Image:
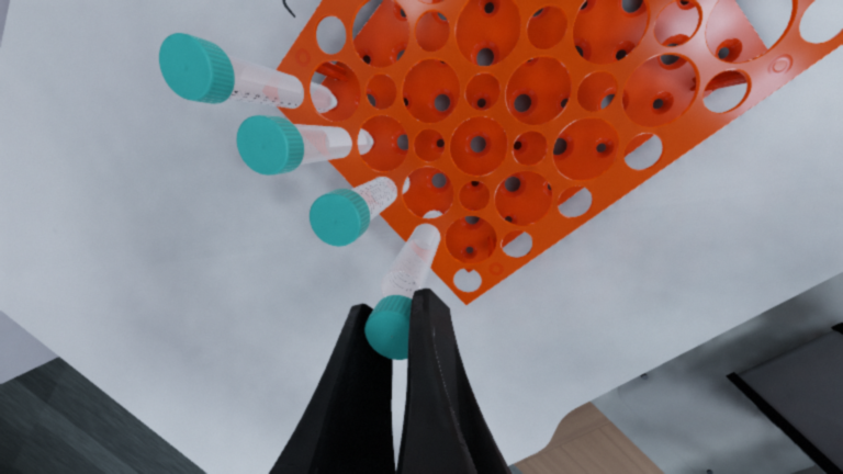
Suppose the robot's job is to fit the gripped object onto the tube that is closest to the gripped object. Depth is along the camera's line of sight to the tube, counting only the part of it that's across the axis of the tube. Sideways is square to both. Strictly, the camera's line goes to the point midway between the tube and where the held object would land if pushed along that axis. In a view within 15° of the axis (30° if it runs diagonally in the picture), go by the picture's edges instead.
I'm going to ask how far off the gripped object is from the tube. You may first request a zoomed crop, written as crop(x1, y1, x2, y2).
crop(320, 250, 440, 370)
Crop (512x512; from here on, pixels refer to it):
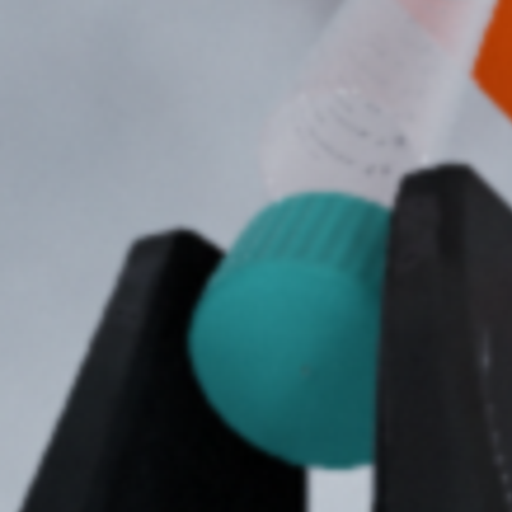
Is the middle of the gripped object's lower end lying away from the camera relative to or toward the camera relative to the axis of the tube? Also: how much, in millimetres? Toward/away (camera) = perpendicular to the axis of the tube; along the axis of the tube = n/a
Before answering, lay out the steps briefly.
Leading end at (345,293), tube at (341,166)
Gap along the axis ≈ 7.6 mm
Pushed straight on, it lands at (364,246)
Its miss has a component of 63.0 px away from the camera
Scale that way ≈ 9.08 px/mm
Offset = 63.0 / 9.08 = 6.9 mm
=> Away, 6.9 mm
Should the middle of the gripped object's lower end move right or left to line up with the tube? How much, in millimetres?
Left, 5.1 mm
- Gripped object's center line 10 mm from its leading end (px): (306,368)
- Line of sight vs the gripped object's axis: 42°
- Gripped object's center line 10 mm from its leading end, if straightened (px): (315,364)
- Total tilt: 5°
